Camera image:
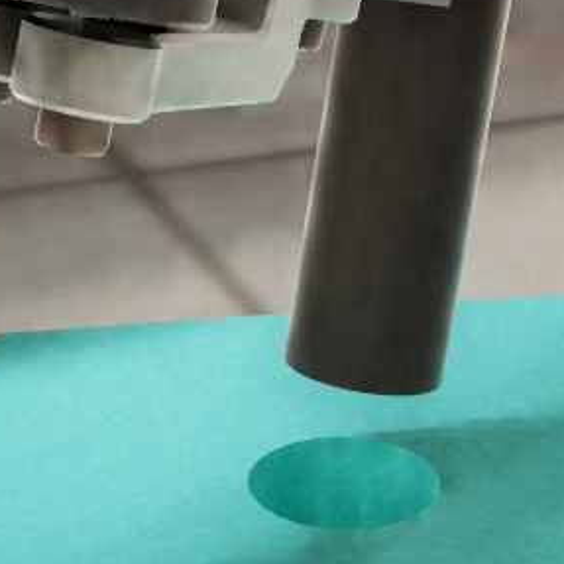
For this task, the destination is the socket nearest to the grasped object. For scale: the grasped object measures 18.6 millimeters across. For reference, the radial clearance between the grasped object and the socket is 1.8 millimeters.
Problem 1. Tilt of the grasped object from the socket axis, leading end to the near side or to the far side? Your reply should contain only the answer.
Near side
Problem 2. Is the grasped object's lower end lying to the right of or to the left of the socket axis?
Right
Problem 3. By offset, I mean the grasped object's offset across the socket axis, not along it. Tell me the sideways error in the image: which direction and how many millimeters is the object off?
Right, 1.8 mm
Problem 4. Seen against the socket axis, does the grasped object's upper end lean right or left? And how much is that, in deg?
8 degrees right
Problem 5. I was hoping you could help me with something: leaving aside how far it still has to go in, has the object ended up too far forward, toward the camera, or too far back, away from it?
back
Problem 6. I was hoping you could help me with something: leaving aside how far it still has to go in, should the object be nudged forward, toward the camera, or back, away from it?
forward
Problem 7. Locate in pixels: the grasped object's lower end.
x=362, y=370
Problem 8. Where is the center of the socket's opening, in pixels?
x=343, y=481
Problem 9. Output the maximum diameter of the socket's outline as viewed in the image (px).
193
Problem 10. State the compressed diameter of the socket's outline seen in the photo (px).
93
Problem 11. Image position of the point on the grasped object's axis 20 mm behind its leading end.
x=391, y=204
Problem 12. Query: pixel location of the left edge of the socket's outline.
x=247, y=479
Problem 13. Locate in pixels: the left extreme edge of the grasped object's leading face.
x=282, y=357
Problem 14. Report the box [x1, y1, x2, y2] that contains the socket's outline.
[247, 436, 440, 529]
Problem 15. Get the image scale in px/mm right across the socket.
8.6
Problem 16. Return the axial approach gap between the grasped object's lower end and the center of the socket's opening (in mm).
12.5
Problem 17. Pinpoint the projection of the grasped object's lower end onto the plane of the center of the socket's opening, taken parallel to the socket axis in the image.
x=360, y=465
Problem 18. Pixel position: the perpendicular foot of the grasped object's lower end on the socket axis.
x=346, y=385
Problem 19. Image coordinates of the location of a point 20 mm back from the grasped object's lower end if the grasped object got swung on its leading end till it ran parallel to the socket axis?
x=367, y=211
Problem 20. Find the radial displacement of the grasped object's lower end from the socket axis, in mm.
4.5
